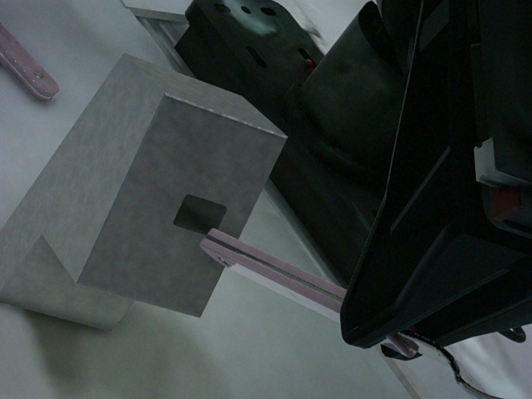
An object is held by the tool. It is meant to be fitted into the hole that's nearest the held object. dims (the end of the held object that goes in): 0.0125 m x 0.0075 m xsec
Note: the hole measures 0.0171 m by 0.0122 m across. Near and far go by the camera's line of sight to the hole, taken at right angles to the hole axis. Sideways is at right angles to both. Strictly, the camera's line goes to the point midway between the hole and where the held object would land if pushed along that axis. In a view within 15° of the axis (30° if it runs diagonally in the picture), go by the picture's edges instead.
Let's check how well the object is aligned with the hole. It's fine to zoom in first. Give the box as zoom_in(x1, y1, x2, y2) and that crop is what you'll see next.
zoom_in(130, 130, 340, 340)
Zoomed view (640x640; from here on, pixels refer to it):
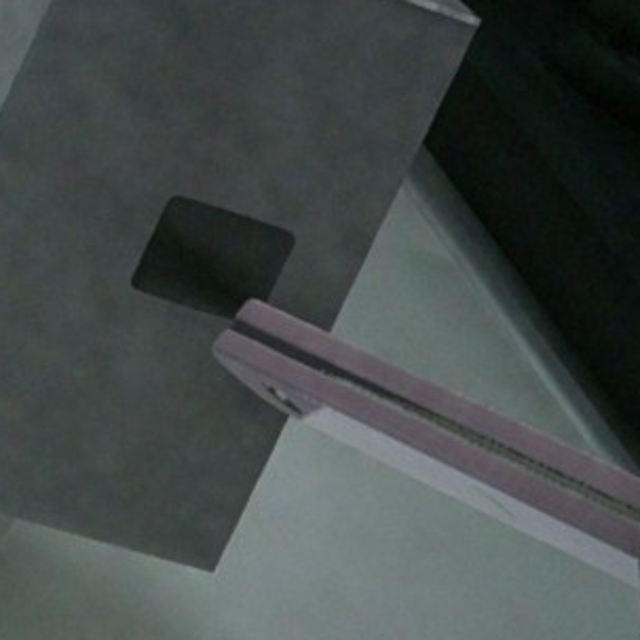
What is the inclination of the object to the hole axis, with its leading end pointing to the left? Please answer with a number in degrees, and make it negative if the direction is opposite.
11
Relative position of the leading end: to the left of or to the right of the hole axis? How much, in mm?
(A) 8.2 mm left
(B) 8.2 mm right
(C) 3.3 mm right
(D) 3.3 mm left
D
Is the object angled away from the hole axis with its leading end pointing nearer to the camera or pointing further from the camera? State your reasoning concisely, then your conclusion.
Leading end at (251, 347)
50 mm back along its center line: (477, 457)
If it were straight, that would be at (435, 553)
The difference has a component of 36.1 px nearer to the camera
At about 7.97 px/mm, that's 36.1 / 7.97 = 4.5 mm
Its tail end leans asin(4.5 / 50) = 5° that way, so its leading end points further from the camera
So: further
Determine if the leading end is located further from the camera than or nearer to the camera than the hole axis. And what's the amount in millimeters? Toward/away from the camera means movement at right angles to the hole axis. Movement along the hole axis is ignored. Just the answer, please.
1.4 mm further
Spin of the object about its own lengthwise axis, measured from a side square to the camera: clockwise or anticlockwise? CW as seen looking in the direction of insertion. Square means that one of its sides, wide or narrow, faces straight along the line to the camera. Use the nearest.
clockwise
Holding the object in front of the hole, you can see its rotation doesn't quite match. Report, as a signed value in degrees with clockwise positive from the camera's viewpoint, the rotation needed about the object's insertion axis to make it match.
-21 degrees
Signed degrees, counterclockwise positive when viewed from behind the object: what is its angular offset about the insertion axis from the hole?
-21
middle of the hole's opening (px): (213, 260)
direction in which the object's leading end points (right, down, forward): [-0.48, -0.20, 0.85]
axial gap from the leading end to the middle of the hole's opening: 15.9 mm
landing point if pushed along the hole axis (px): (199, 288)
